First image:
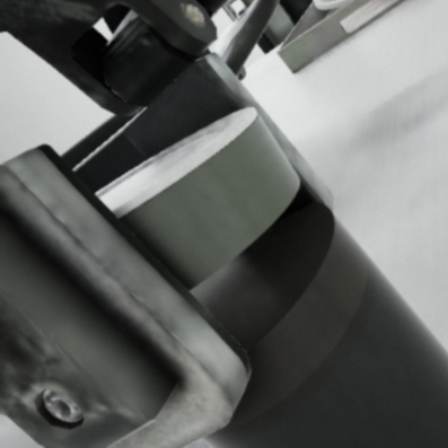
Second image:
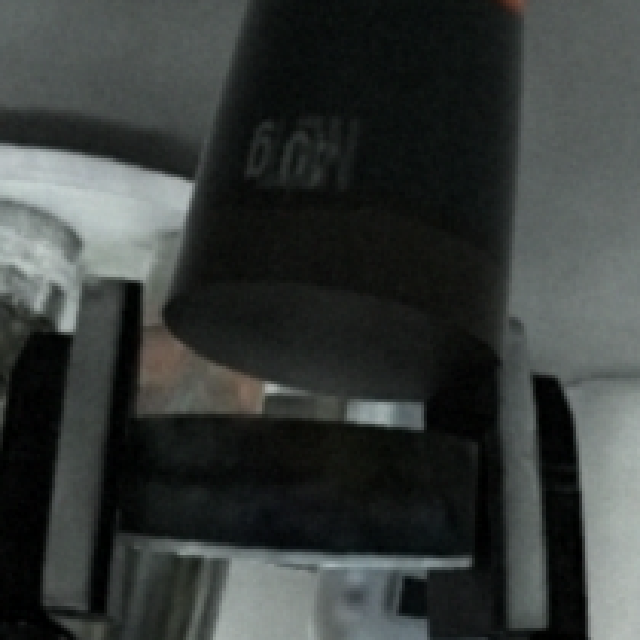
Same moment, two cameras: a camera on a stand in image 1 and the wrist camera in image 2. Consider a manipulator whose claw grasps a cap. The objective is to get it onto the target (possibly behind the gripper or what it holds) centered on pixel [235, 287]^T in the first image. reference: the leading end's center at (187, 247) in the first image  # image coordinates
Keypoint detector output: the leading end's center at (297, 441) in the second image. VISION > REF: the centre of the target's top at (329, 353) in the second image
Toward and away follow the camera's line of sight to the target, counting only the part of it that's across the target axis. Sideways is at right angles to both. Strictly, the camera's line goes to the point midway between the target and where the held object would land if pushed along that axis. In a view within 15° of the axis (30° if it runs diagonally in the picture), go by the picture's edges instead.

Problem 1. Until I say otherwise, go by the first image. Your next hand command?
Swing the cap's back end 8° left and 3° closer to the camera, pivoting on its leading end. Move the cap 0.0008 m right and 0.0015 m farther from the camera. Then slide it straight on.
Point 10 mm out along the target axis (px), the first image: (193, 245)
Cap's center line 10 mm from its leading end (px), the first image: (149, 194)
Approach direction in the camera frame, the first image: [0.57, 0.73, 0.37]
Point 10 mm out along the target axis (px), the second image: (314, 436)
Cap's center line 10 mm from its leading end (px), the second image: (291, 529)
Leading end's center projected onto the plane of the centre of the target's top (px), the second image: (314, 350)
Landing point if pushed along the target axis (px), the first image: (233, 293)
